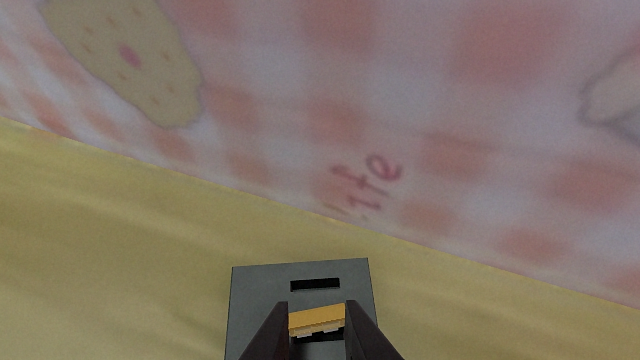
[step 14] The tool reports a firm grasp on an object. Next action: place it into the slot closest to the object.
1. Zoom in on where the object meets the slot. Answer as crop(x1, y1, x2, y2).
crop(280, 250, 390, 360)
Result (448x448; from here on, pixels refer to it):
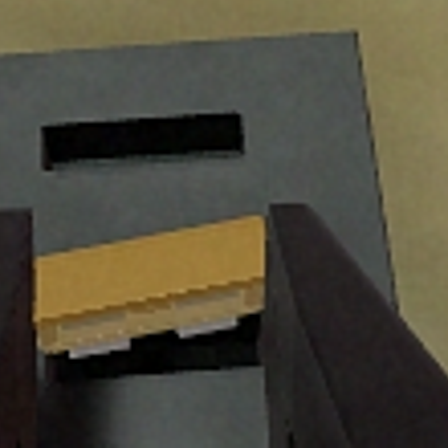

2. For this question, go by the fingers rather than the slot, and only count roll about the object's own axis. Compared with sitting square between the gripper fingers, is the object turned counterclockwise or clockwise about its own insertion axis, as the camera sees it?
Counterclockwise

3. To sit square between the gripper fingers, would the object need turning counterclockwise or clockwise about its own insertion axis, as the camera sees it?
Clockwise

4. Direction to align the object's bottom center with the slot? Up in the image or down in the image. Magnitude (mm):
Up, 1 mm

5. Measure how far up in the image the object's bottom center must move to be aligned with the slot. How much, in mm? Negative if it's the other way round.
1

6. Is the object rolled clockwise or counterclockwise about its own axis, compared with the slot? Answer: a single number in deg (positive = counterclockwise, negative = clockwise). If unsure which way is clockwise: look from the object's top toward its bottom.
7

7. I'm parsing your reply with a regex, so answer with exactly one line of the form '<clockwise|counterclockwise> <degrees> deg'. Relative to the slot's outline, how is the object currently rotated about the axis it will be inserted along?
counterclockwise 7 deg

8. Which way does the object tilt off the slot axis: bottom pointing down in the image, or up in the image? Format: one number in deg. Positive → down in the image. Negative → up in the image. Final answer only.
3

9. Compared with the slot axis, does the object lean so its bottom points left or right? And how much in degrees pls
0°

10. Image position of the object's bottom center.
(153, 338)

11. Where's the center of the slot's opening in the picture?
(154, 347)

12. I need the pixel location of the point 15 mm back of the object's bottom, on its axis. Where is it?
(147, 280)

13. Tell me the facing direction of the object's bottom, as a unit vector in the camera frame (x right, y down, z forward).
[0.03, 0.63, 0.78]

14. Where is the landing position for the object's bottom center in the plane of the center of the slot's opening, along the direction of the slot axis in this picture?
(156, 356)
